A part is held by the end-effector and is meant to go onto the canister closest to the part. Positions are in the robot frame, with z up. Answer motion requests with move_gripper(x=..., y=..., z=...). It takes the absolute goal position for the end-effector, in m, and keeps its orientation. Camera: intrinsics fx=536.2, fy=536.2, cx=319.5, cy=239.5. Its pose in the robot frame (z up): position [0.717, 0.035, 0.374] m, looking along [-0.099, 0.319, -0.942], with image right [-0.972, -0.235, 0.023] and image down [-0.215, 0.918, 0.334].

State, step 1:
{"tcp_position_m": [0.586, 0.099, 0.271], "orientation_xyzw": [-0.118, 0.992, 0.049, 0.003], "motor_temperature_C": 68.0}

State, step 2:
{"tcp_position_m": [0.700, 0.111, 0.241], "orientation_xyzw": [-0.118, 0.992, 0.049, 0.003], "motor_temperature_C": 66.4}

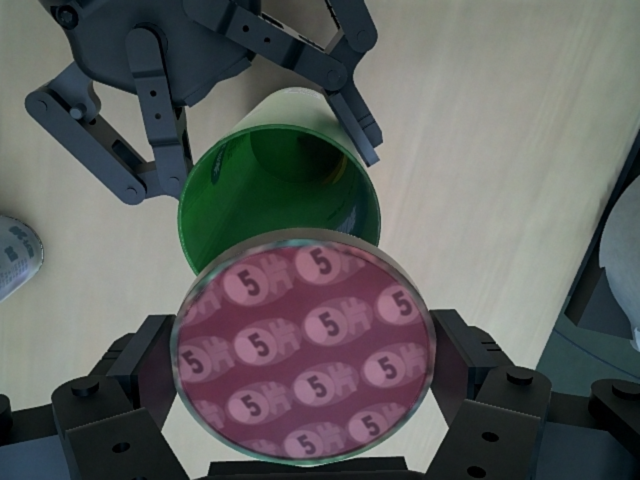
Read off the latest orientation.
[-0.118, 0.992, 0.049, 0.003]
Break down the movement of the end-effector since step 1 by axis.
[0.114, 0.012, -0.030]
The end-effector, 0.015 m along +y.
move_gripper(x=0.700, y=0.126, z=0.241)
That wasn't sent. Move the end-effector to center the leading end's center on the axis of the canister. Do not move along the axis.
move_gripper(x=0.713, y=0.090, z=0.241)
